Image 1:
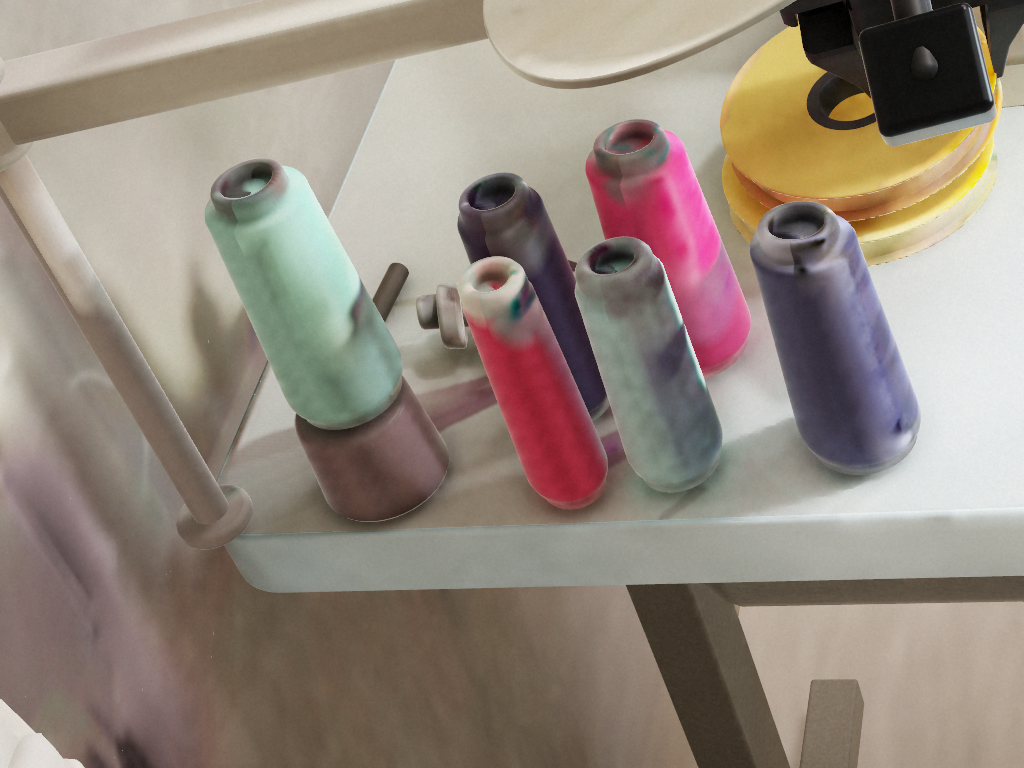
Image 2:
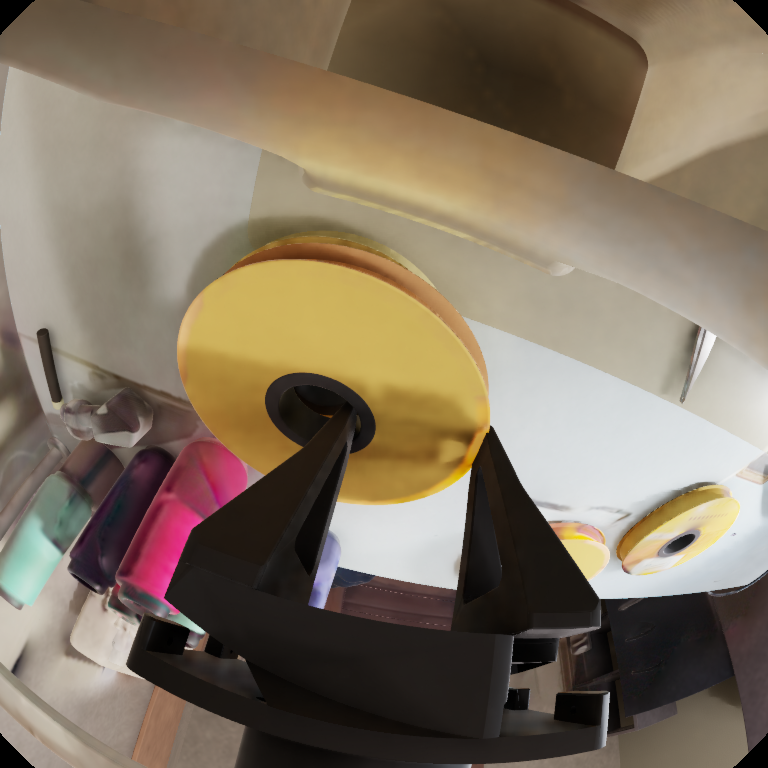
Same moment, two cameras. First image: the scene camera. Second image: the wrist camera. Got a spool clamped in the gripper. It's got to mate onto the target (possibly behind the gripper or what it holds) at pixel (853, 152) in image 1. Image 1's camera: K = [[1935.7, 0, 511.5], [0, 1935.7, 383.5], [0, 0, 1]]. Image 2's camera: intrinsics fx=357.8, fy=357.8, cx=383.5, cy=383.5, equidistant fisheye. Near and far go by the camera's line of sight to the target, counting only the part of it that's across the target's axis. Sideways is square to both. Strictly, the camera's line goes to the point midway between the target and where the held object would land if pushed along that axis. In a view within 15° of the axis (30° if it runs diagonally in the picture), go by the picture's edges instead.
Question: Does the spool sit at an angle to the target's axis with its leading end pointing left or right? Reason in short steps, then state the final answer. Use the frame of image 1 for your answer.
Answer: Leading end at (862, 119)
10 mm back along its center line: (857, 103)
If it were straight, that would be at (858, 101)
The difference has a component of 1.7 px left
At about 2.33 px/mm, that's 1.7 / 2.33 = 0.7 mm
Its tail end leans asin(0.7 / 10) = 4° that way, so its leading end points right
=> Right

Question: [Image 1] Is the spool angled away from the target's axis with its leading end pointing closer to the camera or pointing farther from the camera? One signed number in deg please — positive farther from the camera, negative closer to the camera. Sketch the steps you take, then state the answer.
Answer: If it were straight, the spool would be seen about 54° from end-on
It's seen about 47° from end-on
Its tail end leans 54 - 47 = 7° closer to the camera, so its leading end points farther from the camera
=> 7

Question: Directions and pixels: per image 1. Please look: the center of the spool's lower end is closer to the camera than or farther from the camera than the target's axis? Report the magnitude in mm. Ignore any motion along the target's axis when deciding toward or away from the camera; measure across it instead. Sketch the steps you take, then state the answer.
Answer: Image 1: leading end at (862, 119), target at (853, 152)
Image 2: leading end at (330, 390), target at (322, 377)
Let g be the gap along the axis, d the offset away from image 1's camera, and s the offset to the right in image 1
s ≈ 7.0 mm
In image 1 it looks 13.3 mm out along the axis: 0.8 g + 0.6 d = 13.3
In image 2 it looks 3.5 mm out along the axis: 0.59 g - 0.75 d - 0.3 s = 3.5
Solving: g = 14.0 mm, d = 3.5 mm
=> 3.5 mm farther

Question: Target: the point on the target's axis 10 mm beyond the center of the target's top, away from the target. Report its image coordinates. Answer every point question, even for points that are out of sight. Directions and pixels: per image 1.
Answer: (849, 134)

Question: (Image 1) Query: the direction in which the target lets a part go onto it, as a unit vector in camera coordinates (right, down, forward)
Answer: [0.29, 0.70, 0.65]

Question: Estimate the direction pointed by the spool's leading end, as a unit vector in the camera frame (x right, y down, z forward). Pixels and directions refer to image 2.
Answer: [0.18, -0.65, 0.74]

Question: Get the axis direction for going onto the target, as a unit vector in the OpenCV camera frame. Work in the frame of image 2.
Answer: [0.10, -0.55, 0.83]

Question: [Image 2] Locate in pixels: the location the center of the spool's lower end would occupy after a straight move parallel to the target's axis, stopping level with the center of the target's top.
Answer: (337, 372)

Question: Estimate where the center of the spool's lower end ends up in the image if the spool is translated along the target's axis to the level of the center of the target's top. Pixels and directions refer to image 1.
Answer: (868, 144)

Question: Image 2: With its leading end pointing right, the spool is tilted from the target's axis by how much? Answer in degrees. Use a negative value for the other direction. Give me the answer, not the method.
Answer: 1
